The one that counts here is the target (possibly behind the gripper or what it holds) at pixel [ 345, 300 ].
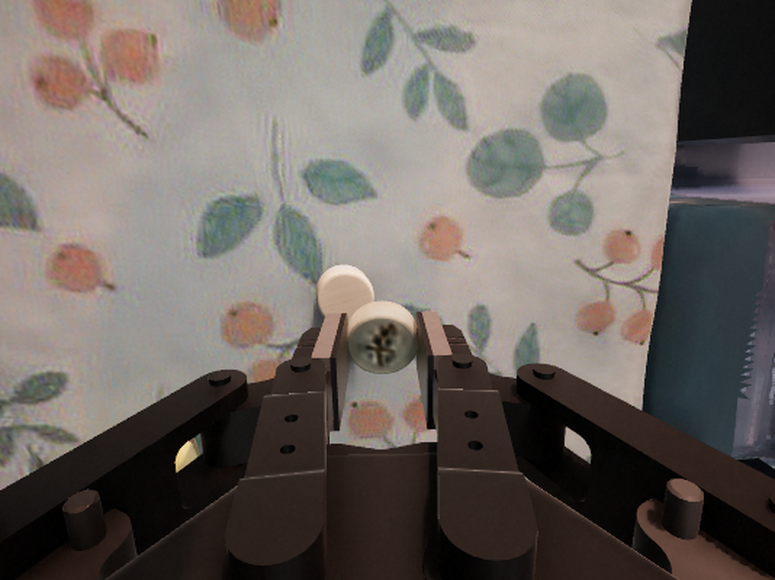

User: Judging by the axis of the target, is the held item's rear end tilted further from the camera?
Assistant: yes
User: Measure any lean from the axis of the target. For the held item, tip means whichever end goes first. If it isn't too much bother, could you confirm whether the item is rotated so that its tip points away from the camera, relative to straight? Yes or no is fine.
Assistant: No
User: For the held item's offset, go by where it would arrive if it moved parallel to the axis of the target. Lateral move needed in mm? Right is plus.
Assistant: -11.8 mm
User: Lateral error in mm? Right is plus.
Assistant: 11.8 mm
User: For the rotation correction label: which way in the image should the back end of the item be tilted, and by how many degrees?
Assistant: Right, 8°
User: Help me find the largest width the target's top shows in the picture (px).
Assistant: 56 px
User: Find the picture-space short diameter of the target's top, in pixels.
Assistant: 54 px
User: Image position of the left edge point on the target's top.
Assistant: (317, 305)
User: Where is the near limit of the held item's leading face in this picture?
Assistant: (376, 299)
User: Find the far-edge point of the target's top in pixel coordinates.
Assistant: (350, 326)
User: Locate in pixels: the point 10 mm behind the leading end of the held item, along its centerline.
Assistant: (382, 346)
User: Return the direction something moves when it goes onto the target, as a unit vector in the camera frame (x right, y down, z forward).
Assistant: [-0.10, -0.20, 0.97]
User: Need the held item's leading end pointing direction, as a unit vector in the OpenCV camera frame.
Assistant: [0.01, -0.42, 0.91]
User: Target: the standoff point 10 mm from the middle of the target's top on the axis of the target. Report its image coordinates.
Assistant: (346, 307)
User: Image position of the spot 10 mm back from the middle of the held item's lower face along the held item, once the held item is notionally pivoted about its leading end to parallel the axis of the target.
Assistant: (385, 340)
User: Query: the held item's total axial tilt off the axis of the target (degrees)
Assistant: 14°
